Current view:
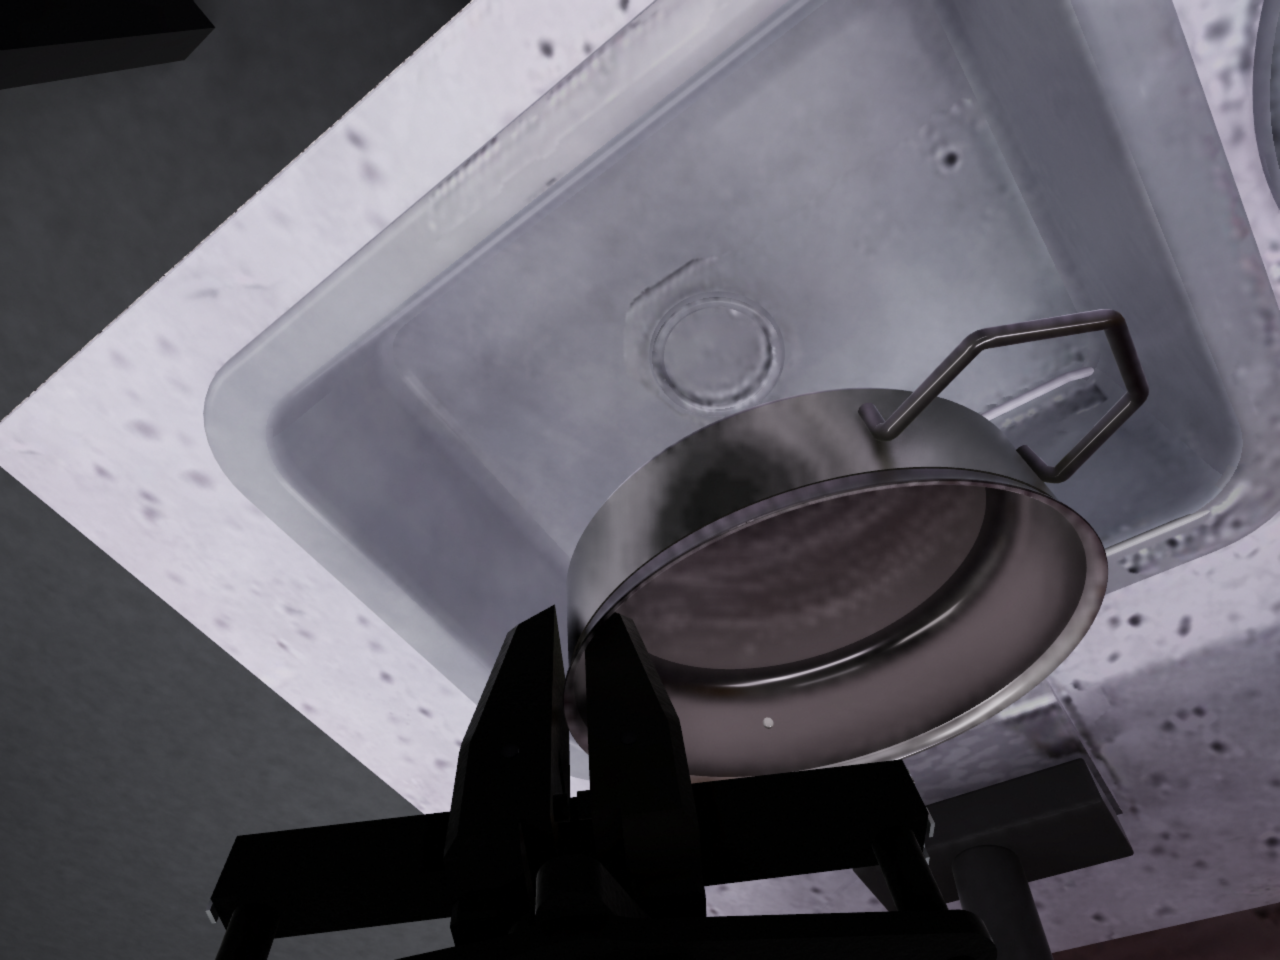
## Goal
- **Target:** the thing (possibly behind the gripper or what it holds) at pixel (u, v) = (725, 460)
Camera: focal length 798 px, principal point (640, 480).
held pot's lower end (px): (790, 557)
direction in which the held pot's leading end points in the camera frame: [-0.15, -0.70, 0.70]
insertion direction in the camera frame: [0.09, -0.53, 0.84]
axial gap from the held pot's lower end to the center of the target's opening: 43.7 mm
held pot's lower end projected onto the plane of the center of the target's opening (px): (778, 452)
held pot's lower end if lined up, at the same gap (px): (726, 565)
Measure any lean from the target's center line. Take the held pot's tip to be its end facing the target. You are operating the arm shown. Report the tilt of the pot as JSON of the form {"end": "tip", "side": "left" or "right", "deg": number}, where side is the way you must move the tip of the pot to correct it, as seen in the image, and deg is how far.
{"end": "tip", "side": "right", "deg": 12}
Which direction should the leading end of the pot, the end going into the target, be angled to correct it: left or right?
right
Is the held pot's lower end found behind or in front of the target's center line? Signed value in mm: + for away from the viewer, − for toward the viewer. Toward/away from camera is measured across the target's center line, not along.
-1.4
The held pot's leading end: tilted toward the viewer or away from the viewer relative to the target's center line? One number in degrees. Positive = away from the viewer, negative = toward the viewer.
-14
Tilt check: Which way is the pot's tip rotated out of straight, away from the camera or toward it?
The tip is rotated 14° toward the camera.
